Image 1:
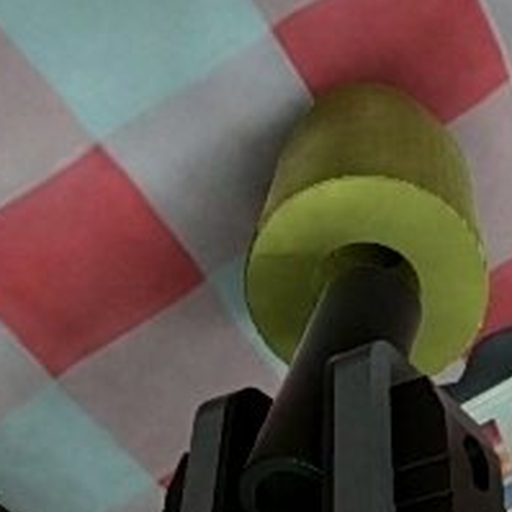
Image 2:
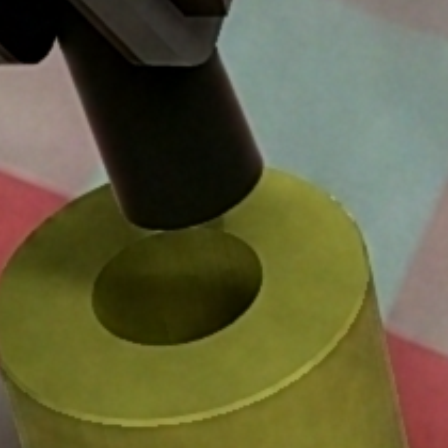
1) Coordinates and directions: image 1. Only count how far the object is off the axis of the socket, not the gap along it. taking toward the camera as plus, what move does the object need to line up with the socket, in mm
-4 mm
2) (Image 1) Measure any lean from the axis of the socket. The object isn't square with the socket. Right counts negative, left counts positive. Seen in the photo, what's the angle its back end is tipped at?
10°
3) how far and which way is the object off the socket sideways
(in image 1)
1 mm right
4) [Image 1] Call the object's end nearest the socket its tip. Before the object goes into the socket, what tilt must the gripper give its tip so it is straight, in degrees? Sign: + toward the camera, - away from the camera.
-3°
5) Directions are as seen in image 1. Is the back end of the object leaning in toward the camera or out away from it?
away
